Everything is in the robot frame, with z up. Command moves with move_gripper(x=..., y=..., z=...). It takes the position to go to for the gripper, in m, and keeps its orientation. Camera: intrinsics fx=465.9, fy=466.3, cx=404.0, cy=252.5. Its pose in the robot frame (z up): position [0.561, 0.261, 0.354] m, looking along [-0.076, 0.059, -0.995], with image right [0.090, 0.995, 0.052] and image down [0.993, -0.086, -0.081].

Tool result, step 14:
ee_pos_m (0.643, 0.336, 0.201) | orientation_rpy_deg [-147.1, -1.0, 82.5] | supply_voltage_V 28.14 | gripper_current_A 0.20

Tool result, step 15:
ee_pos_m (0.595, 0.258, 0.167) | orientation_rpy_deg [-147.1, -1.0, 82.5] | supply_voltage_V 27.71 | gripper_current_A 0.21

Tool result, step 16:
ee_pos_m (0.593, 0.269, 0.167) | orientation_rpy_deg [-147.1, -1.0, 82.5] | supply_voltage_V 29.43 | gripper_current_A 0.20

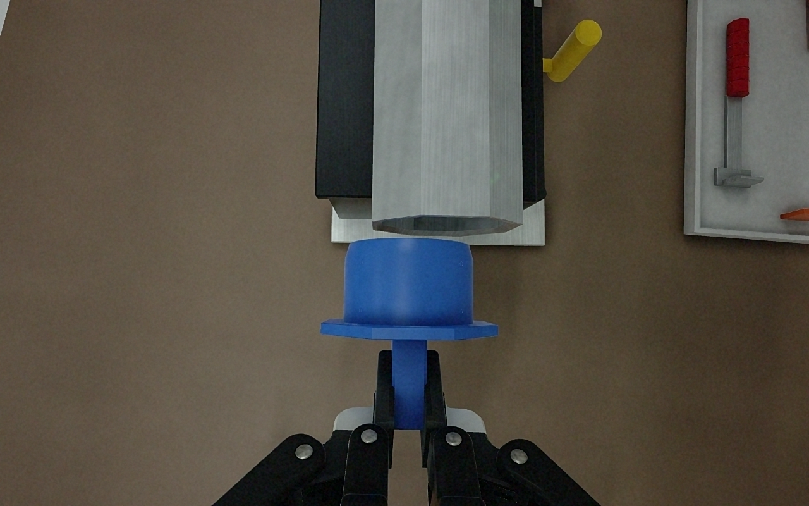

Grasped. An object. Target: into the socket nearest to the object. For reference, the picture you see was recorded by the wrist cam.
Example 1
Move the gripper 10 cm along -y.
move_gripper(x=0.593, y=0.169, z=0.167)
